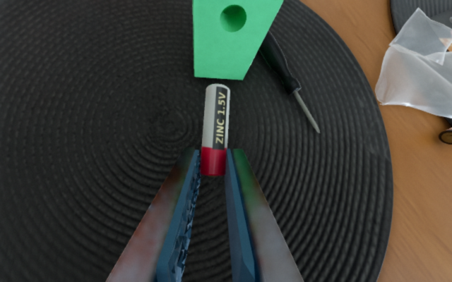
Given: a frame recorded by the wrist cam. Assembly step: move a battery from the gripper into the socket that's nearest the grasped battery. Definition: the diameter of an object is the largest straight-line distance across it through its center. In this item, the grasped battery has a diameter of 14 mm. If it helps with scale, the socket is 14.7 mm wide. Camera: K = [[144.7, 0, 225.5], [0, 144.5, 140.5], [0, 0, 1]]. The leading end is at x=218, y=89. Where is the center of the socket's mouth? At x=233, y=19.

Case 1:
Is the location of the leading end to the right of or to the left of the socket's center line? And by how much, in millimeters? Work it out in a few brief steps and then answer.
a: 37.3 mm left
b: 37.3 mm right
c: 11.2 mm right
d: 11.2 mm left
Leading end at x=218, y=89, socket at x=233, y=19
Gap along the axis ≈ 33.5 mm
Pushed straight in, it lands at x=215, y=40
Its miss has a component of 19.1 px left
Scale that way ≈ 1.7 px/mm
Offset = 19.1 / 1.7 = 11.2 mm
Answer: d
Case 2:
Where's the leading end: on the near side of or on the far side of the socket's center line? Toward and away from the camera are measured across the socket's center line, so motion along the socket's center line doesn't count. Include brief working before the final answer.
Leading end at x=218, y=89, socket at x=233, y=19
Gap along the axis ≈ 33.5 mm
Pushed straight in, it lands at x=215, y=40
Its miss has a component of 19.2 px to the far side
Scale that way ≈ 1.58 px/mm
Offset = 19.2 / 1.58 = 12.2 mm
Answer: far side
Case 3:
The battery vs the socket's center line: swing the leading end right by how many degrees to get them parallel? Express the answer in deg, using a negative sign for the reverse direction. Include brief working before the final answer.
Leading end at x=218, y=89
50 mm back along its center line: x=212, y=175
If it were straight, that would be at x=223, y=175
The difference has a component of 10.9 px left
At about 1.88 px/mm, that's 10.9 / 1.88 = 5.8 mm
Its tail end leans asin(5.8 / 50) = 7° that way, so its leading end points right
Answer: -7
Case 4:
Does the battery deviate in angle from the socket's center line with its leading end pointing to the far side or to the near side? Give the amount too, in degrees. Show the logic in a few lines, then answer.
If it were straight, the battery would be seen about 59° from end-on
It's seen about 61° from end-on
Its tail end leans 61 - 59 = 2° to the far side, so its leading end points to the near side
Answer: near side, 2 deg
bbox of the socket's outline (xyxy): [219, 4, 246, 32]
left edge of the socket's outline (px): x=219, y=21
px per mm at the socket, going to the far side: 1.8
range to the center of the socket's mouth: 10.4 cm
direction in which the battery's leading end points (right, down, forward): [0.05, -0.99, 0.16]
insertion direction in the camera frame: [-0.06, -0.98, 0.19]
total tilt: 7 deg
